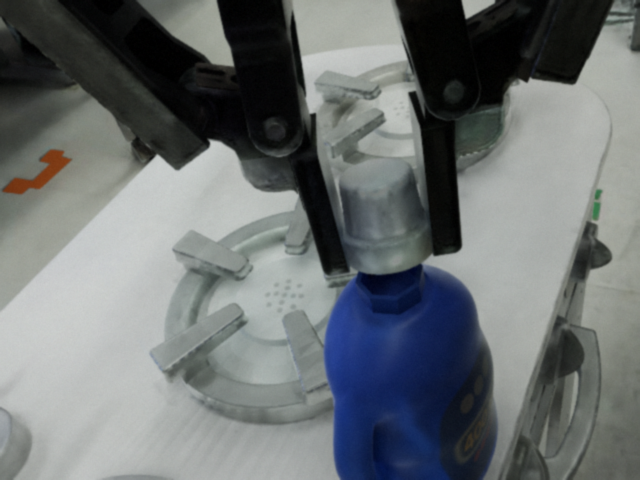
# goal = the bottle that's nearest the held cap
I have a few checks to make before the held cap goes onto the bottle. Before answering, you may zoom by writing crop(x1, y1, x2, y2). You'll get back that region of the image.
crop(290, 110, 500, 320)
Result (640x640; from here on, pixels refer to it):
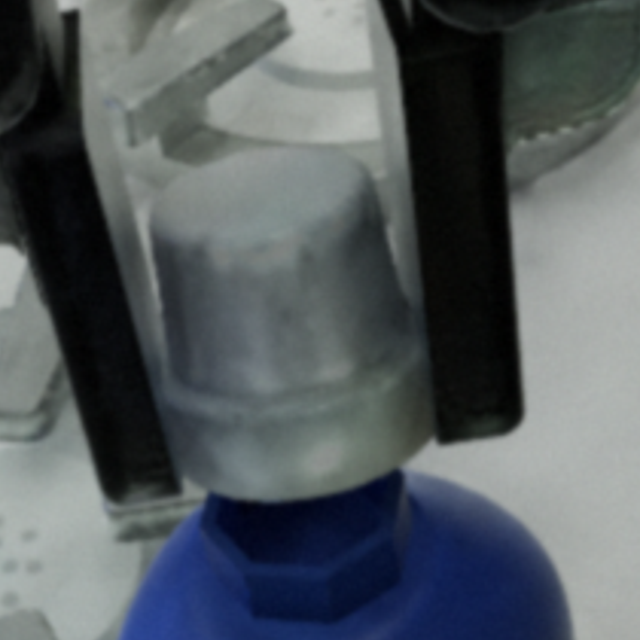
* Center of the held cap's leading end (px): [305, 427]
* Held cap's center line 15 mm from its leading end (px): [275, 280]
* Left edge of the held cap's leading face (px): [169, 455]
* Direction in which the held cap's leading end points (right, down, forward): [0.23, 0.85, 0.48]
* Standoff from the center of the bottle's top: 10.2 mm
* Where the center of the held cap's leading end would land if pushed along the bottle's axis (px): [321, 503]
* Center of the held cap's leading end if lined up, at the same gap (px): [284, 423]
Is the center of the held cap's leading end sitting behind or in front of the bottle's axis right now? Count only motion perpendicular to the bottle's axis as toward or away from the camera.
In front
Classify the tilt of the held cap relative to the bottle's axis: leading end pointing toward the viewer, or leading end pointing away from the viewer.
Toward
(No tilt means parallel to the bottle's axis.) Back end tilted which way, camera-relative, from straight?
Away from the camera.
